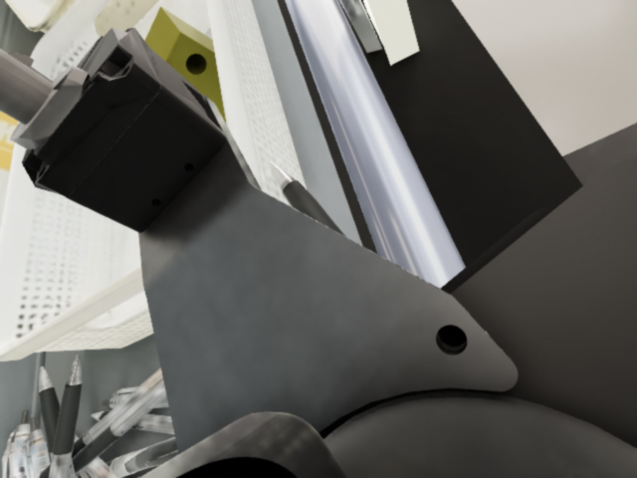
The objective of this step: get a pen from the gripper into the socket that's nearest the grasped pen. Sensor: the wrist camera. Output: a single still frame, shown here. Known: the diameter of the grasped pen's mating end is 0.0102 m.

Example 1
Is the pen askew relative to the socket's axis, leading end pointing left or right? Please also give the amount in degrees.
Left, 7 degrees
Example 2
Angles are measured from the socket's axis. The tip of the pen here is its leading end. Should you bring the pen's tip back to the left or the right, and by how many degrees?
The right, 7°
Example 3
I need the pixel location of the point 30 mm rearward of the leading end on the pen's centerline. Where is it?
(309, 211)
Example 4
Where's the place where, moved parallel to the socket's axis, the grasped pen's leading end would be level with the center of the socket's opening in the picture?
(199, 68)
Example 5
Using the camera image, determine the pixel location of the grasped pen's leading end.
(269, 162)
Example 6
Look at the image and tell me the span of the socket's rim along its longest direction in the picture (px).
21 px
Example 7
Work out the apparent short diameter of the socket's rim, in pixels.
20 px
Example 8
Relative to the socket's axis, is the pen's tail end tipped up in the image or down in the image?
Down
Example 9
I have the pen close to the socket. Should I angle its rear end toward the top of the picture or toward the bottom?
Top
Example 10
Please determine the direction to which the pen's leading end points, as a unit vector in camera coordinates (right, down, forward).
[-0.59, -0.74, 0.32]
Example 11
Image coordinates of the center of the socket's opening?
(196, 64)
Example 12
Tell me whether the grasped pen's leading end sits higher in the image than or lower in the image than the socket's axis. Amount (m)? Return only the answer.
Lower, 0.0025 m
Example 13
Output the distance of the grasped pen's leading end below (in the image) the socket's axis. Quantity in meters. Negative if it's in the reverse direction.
+0.0025
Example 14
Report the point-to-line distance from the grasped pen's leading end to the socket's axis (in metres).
0.0028 m
